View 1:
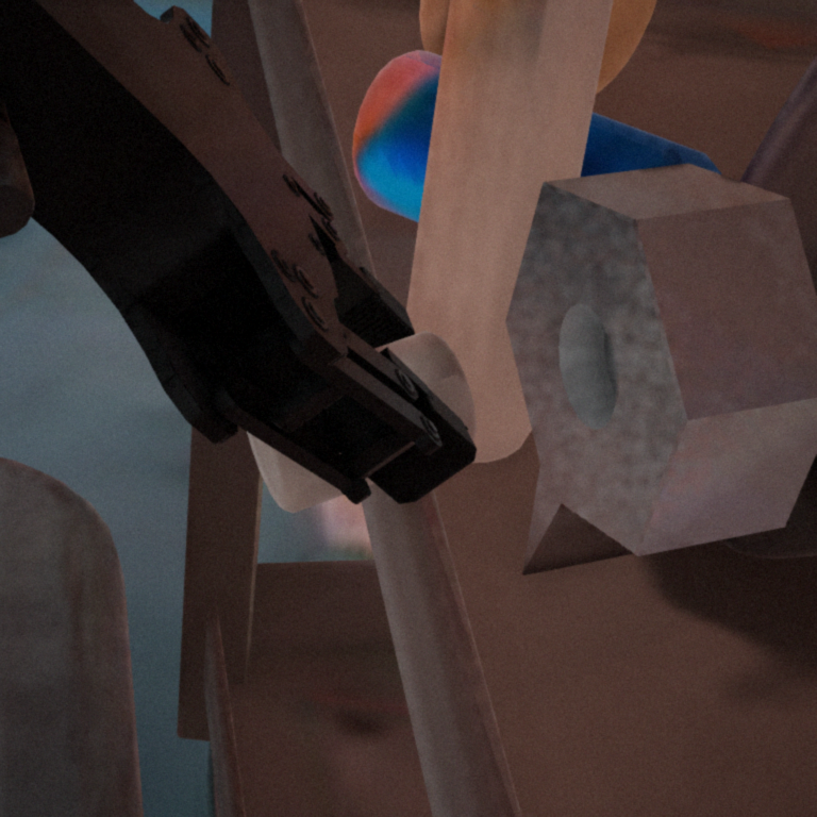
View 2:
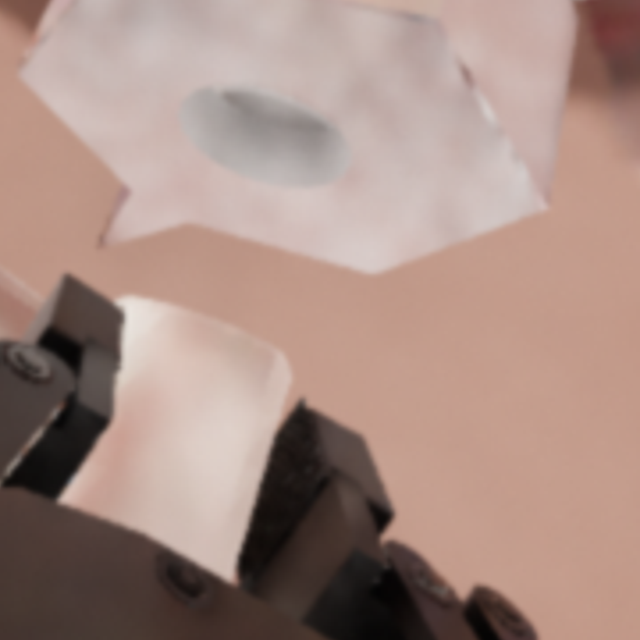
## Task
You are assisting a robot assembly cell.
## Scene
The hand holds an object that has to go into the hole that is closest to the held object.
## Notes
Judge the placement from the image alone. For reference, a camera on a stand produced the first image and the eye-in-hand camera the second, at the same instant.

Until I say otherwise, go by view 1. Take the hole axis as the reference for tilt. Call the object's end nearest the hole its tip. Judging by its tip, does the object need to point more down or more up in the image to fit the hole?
down
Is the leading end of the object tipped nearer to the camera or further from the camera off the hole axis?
Nearer
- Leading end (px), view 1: [451, 388]
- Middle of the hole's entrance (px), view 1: [587, 366]
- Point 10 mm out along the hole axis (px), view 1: [541, 374]
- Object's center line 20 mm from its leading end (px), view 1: [356, 422]
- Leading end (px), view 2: [202, 330]
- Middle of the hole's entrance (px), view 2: [262, 138]
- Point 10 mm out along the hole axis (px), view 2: [242, 199]
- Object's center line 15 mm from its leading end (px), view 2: [161, 450]
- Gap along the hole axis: 29 mm
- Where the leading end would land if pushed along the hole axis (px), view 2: [266, 138]
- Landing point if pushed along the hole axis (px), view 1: [588, 366]
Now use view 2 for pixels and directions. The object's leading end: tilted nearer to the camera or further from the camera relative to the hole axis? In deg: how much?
11° nearer
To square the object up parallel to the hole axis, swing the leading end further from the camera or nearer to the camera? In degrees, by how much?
11° further
